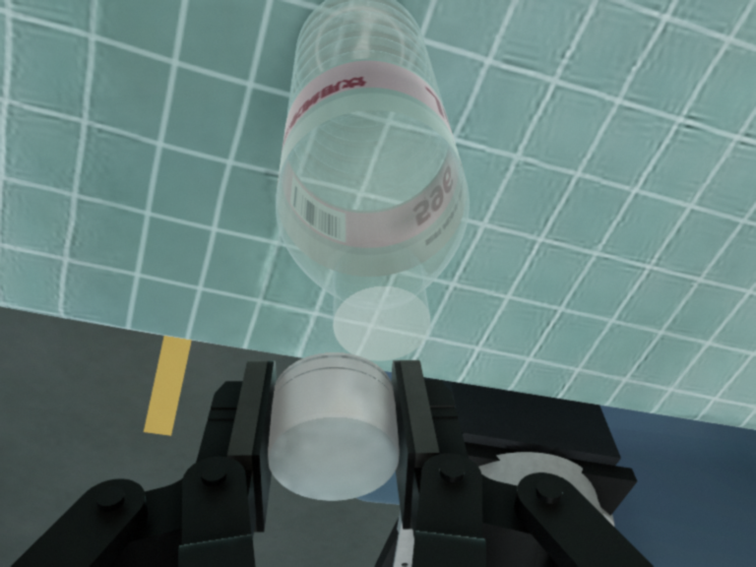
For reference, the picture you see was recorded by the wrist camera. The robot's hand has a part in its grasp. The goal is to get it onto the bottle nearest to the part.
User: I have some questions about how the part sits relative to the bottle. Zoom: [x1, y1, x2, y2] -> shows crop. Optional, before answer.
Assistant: [160, 160, 530, 530]
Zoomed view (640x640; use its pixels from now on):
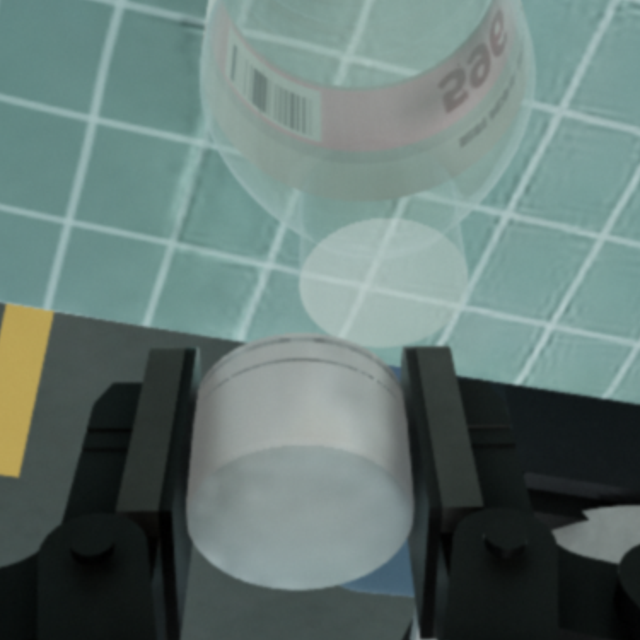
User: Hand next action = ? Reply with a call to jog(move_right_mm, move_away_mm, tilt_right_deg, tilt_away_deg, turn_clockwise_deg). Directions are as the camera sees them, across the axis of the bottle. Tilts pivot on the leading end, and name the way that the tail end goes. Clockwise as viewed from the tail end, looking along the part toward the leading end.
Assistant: jog(13.2, -9.0, 0, 0, 0)
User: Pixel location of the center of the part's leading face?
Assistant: [300, 409]
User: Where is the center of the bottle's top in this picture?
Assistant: [384, 285]
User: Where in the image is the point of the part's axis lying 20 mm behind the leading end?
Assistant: [300, 517]
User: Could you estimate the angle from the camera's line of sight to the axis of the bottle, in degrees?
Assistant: 40 deg
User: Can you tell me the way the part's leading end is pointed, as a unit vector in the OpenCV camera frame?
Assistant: [-0.05, -0.60, 0.80]
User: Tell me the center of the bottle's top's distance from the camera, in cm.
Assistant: 18.9 cm
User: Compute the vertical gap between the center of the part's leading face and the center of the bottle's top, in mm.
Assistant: 17 mm
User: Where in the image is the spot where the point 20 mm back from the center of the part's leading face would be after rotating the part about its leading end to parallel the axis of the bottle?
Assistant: [300, 517]
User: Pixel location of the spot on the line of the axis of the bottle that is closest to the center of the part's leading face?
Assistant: [389, 360]
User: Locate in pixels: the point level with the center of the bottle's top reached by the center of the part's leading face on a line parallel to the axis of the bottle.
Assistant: [301, 332]
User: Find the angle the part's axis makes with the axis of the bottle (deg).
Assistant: 0 deg
